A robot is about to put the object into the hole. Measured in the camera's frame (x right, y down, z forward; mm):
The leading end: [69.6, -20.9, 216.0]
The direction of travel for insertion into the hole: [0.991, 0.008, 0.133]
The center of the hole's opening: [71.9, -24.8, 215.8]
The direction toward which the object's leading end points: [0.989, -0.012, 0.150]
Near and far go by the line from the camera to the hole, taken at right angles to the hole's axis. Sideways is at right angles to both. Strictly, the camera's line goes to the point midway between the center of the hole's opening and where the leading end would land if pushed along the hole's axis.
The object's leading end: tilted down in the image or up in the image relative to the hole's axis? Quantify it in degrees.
Up, 1.0°
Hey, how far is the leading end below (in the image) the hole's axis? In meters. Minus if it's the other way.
0.0040
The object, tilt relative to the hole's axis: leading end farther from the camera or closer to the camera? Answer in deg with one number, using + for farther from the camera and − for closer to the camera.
1.2
